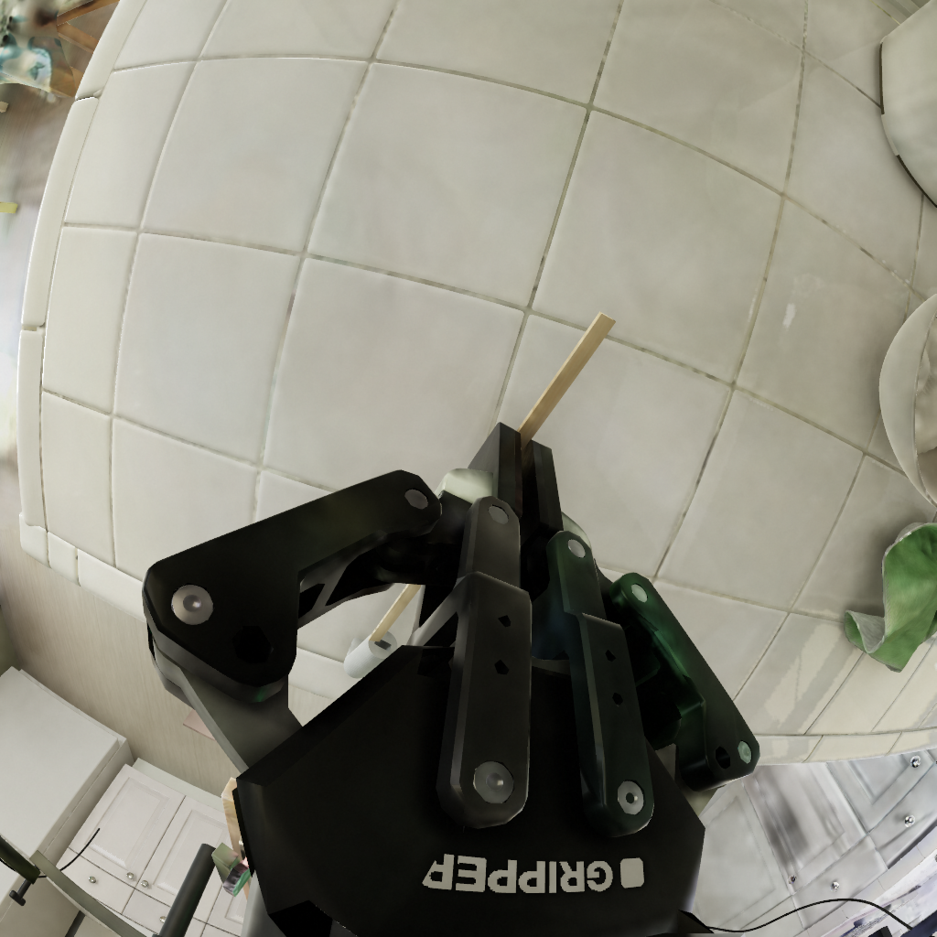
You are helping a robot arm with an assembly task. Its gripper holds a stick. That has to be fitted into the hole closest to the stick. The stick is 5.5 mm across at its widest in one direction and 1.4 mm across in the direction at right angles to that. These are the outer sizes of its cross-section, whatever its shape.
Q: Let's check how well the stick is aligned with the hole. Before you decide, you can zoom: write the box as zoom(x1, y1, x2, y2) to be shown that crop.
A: zoom(320, 580, 420, 680)
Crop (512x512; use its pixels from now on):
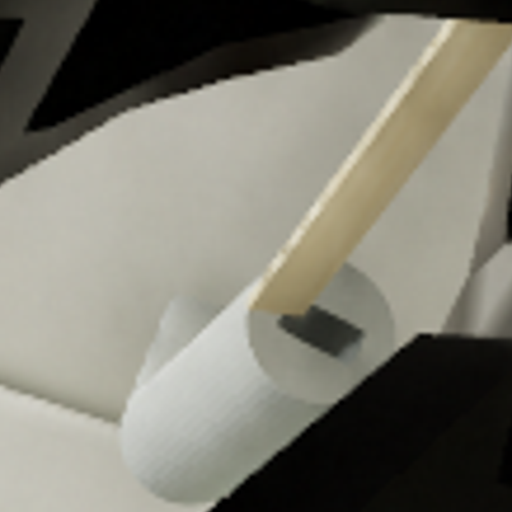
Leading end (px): (275, 306)
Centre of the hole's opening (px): (321, 329)
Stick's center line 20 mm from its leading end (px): (353, 202)
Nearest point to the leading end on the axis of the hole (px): (334, 319)
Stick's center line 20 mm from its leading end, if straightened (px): (343, 245)
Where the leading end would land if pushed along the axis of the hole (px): (263, 317)

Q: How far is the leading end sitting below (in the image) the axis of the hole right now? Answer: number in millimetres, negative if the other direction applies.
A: -0.2

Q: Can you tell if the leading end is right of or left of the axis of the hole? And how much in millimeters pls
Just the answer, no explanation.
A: 5.7 mm left

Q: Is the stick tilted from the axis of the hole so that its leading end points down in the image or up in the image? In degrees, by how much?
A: 12° down

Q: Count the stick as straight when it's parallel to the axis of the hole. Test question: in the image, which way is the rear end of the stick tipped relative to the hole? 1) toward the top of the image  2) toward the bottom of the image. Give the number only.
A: 1

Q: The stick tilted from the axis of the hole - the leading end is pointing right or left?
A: Left

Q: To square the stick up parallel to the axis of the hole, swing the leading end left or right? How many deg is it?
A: 2° right

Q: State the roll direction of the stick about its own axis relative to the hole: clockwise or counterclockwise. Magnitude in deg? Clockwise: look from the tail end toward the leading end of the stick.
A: 25° counterclockwise
